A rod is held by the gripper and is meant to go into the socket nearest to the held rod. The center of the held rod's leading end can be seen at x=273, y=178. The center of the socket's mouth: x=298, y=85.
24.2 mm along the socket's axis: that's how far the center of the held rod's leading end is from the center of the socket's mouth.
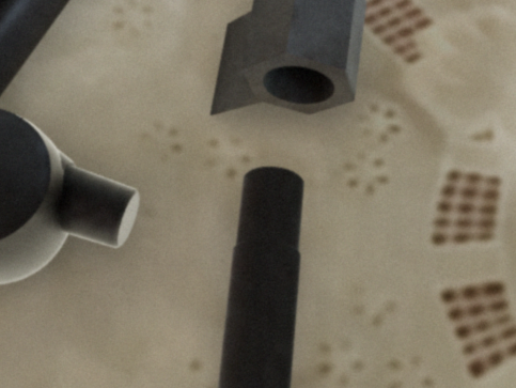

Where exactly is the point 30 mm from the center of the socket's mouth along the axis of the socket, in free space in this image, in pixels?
x=279, y=209
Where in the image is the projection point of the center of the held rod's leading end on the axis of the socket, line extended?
x=283, y=184
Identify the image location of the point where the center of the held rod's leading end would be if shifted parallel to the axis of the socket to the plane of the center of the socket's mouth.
x=289, y=79
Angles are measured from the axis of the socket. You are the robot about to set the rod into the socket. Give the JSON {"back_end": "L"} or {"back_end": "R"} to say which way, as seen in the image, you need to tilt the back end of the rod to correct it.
{"back_end": "L"}
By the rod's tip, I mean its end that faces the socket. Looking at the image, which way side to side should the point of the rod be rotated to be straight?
Right
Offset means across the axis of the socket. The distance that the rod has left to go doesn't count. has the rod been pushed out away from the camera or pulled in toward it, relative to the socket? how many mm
pulled in toward the camera, 2 mm
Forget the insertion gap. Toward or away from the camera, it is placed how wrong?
Too much toward the camera
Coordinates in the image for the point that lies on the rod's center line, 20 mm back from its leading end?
x=265, y=269
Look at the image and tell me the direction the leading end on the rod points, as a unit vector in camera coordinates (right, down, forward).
[0.09, -0.92, 0.39]
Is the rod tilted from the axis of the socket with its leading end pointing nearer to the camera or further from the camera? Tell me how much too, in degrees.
1° further
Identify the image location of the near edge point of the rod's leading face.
x=275, y=165
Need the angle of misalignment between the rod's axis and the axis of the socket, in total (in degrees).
3
